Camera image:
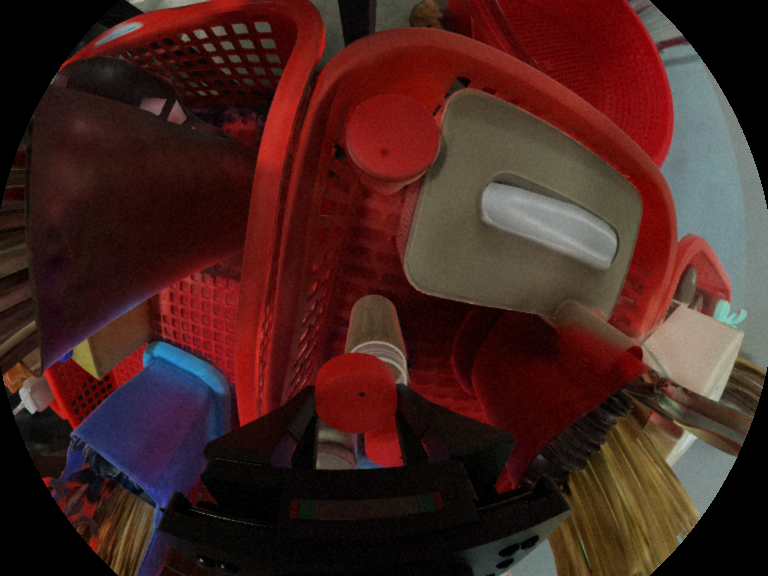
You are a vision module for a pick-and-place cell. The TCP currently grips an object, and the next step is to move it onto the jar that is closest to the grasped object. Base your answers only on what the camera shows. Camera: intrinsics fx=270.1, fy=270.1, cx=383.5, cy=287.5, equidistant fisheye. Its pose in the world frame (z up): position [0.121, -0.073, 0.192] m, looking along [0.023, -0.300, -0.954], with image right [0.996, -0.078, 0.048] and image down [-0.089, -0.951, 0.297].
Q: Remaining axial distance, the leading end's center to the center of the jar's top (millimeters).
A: 4.0 mm
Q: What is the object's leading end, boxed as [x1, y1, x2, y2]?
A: [315, 352, 395, 414]
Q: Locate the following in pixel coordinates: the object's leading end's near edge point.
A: (355, 352)
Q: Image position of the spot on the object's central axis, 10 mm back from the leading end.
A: (356, 397)
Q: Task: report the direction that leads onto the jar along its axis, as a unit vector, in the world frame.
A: [0.00, 0.00, -1.00]
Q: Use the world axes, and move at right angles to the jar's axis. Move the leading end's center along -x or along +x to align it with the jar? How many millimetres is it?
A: +x, 11.1 mm
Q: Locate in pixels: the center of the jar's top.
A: (376, 383)
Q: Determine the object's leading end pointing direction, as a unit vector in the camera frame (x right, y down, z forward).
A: [-0.12, -0.29, 0.95]
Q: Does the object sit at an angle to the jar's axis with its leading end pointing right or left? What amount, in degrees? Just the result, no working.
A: Left, 4 degrees
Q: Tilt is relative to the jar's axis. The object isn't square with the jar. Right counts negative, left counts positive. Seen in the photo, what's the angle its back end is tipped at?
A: -4°
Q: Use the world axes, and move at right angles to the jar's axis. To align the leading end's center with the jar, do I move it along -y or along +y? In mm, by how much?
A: -y, 2.7 mm
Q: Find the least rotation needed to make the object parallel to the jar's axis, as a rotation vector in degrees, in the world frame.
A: [0, -4, 0]
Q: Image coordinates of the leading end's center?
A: (355, 386)
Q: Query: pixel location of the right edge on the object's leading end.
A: (395, 384)
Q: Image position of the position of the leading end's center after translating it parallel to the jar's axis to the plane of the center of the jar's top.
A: (355, 381)
